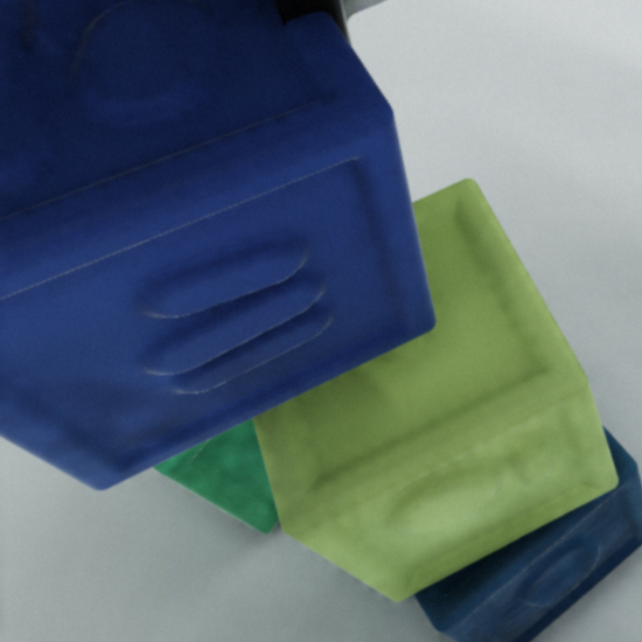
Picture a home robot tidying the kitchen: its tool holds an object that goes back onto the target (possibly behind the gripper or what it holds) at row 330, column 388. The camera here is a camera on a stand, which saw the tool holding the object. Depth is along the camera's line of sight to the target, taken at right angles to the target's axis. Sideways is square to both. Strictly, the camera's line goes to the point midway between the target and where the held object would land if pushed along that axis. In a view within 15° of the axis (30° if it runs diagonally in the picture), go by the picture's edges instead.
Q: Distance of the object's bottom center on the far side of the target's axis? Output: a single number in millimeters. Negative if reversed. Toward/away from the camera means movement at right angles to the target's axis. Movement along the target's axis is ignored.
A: 18.0
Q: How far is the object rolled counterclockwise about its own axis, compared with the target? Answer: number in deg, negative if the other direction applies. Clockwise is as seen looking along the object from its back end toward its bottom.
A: 5
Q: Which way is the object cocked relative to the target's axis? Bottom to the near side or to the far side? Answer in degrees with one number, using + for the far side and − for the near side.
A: 10
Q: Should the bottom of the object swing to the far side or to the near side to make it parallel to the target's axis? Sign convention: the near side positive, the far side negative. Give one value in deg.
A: 10
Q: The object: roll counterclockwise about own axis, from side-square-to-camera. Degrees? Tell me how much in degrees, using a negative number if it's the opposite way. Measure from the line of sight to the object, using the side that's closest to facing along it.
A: -7
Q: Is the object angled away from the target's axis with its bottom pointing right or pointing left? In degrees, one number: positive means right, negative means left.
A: -6
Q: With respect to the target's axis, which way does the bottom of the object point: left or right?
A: Left
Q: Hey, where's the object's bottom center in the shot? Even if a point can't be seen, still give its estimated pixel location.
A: [220, 279]
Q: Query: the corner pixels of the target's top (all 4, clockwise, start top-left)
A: [214, 287], [472, 170], [589, 379], [279, 538]
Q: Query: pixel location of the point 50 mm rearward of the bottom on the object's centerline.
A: [69, 54]
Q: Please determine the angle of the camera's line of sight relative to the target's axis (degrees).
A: 37 degrees
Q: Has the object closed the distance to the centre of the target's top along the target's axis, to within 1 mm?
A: No
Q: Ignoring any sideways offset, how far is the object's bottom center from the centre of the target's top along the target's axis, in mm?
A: 15.4 mm
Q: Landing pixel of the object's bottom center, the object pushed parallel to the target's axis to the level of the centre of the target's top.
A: [264, 325]
